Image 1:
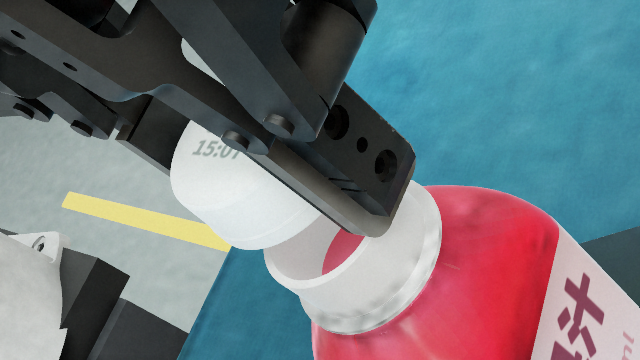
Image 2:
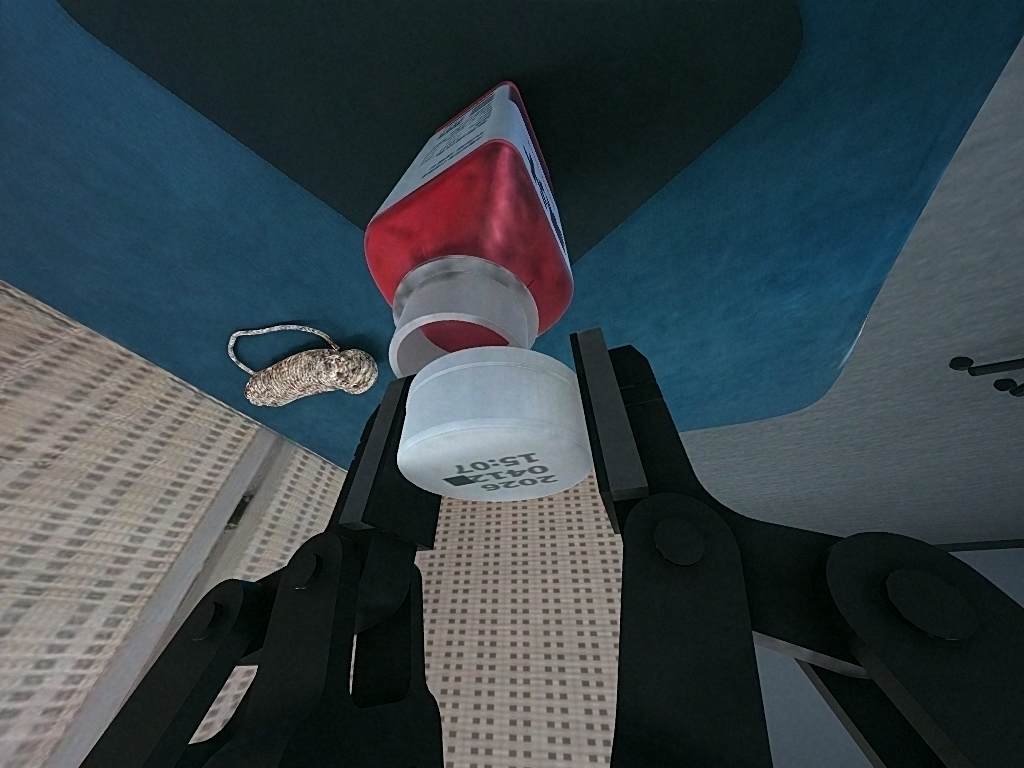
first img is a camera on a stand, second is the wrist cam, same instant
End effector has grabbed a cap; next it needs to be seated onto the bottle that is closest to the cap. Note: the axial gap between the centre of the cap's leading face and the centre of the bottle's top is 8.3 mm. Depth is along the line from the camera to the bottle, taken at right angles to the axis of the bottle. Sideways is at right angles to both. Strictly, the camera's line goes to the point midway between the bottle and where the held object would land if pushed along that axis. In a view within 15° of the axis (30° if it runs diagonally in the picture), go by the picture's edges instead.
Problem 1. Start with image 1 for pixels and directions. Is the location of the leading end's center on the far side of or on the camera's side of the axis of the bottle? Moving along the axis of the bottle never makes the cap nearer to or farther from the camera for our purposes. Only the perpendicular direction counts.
Far side
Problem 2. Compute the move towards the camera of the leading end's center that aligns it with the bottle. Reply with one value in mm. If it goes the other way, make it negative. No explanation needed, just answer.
10
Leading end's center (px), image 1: [285, 172]
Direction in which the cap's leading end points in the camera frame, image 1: [0.58, 0.55, 0.60]
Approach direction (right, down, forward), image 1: [0.61, 0.49, 0.63]
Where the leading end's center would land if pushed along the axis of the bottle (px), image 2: [499, 378]
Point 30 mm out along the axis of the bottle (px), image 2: [440, 489]
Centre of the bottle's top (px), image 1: [320, 217]
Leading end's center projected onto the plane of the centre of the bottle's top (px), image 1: [308, 190]
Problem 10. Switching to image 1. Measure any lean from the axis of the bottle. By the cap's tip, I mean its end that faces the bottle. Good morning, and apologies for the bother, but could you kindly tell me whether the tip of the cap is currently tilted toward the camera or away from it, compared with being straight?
Toward
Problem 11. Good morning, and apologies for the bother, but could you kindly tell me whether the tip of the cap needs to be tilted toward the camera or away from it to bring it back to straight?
Away
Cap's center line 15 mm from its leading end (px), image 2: [497, 465]
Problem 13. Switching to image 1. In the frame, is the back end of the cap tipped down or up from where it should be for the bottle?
up
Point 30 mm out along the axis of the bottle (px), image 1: [229, 148]
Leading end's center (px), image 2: [497, 404]
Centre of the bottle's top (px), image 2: [460, 369]
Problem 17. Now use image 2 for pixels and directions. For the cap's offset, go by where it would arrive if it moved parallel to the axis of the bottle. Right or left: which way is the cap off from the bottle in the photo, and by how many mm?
Right, 10 mm
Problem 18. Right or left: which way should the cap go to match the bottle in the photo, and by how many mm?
Left, 10 mm
